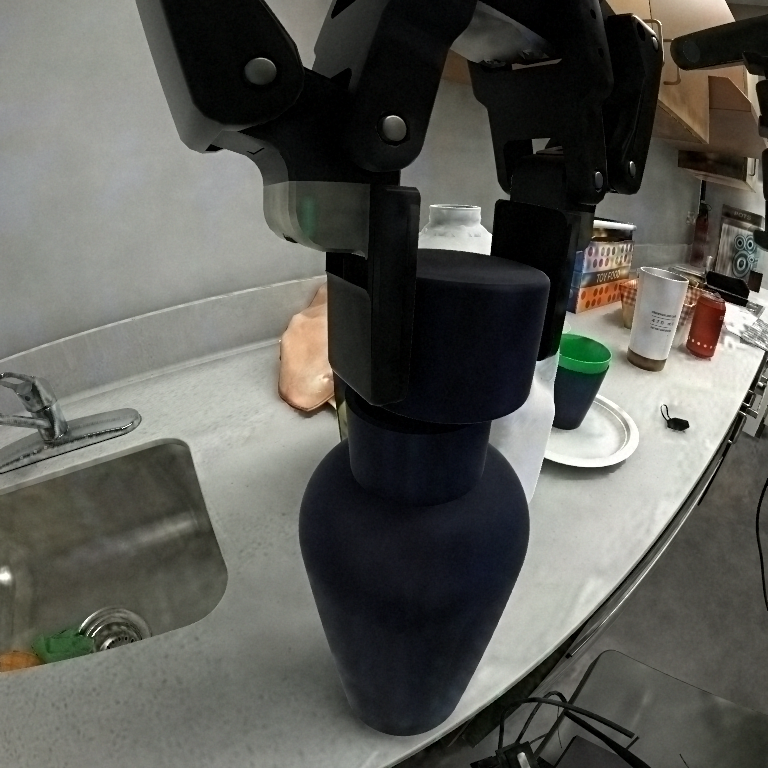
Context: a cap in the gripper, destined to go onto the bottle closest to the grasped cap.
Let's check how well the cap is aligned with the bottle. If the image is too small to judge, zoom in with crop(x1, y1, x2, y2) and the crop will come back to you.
crop(260, 190, 600, 530)
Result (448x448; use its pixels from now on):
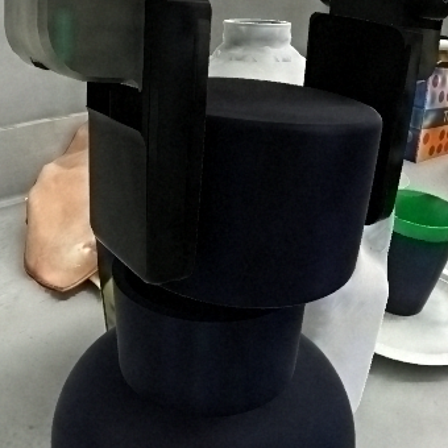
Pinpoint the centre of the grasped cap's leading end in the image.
[238, 246]
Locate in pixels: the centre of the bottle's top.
[210, 263]
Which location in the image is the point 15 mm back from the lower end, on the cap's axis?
[246, 167]
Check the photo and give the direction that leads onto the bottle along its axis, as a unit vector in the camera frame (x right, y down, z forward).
[0.02, 0.88, 0.48]
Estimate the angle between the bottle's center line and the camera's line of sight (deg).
60
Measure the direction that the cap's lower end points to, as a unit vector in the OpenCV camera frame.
[-0.03, 0.89, 0.46]
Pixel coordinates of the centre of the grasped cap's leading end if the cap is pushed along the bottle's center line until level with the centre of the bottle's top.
[237, 265]
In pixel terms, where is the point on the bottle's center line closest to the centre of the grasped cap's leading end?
[211, 245]
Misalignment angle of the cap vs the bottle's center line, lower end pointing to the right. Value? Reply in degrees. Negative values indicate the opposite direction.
-3
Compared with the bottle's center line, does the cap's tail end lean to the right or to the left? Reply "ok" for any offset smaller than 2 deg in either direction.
right
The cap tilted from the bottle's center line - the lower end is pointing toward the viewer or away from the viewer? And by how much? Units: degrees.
2 deg toward
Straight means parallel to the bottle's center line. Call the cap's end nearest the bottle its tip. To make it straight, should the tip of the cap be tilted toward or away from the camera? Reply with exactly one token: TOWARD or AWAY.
AWAY
